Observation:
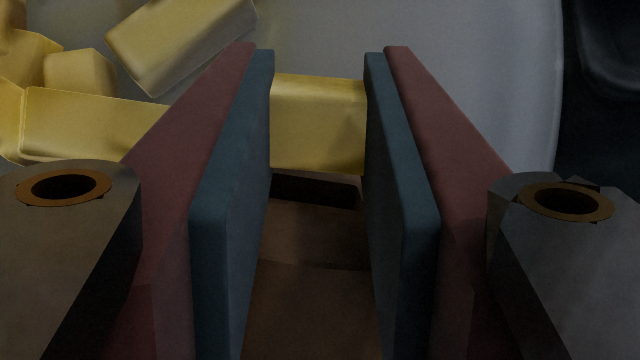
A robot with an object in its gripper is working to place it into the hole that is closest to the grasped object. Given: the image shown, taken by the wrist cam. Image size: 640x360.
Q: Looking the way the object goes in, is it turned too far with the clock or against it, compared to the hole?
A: With it
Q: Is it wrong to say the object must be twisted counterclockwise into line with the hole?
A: No
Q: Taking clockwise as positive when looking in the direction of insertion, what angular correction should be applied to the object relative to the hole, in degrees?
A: -6.3°
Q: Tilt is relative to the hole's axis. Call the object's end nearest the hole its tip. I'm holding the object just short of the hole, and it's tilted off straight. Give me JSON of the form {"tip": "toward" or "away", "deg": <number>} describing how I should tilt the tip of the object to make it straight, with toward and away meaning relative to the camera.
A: {"tip": "toward", "deg": 6.7}
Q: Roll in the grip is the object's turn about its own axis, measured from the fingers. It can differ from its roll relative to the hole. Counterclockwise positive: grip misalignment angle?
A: -3.8°
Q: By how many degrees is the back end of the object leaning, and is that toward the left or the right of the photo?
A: 5.7°, toward the left.
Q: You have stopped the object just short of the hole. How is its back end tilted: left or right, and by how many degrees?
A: Left, 5.7°
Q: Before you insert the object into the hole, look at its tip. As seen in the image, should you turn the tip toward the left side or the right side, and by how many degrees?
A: The left side, 5.7 degrees
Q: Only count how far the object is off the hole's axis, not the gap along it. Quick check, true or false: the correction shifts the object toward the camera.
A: False
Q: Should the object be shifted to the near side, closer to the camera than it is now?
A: No
